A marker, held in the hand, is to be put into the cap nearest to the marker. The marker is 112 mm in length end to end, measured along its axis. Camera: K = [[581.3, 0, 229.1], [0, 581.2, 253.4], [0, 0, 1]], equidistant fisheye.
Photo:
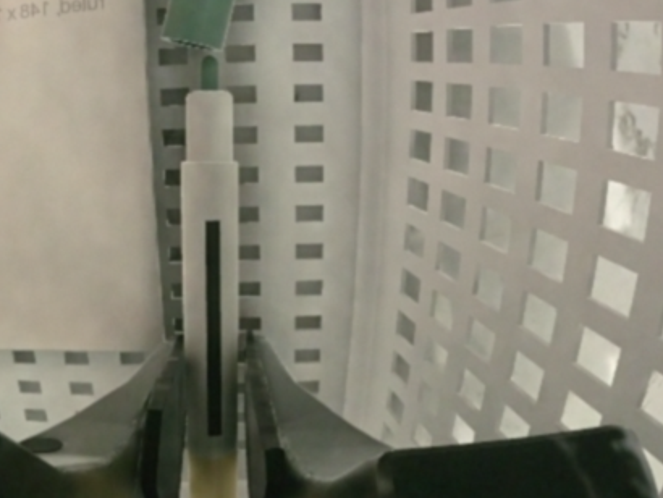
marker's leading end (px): [209, 55]
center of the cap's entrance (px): [191, 44]
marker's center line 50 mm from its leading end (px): [210, 283]
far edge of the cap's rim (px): [191, 46]
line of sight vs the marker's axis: 81 degrees
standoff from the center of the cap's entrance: 2 mm
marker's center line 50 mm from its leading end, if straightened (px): [161, 273]
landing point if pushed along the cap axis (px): [211, 48]
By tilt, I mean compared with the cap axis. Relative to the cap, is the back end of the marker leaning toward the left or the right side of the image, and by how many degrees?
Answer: Toward the right side, 13 degrees
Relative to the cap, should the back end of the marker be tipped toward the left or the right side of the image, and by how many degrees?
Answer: Toward the left side, 13 degrees
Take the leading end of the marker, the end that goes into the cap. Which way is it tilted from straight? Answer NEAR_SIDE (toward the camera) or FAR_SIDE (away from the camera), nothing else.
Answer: FAR_SIDE
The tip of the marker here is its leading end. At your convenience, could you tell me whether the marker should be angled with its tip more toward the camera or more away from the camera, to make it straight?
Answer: Toward
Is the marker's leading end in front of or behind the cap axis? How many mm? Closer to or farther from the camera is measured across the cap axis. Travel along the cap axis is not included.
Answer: Can't tell exactly from this view: somewhere between 5 mm in front and 15 mm behind. A closer look or another angle would help.
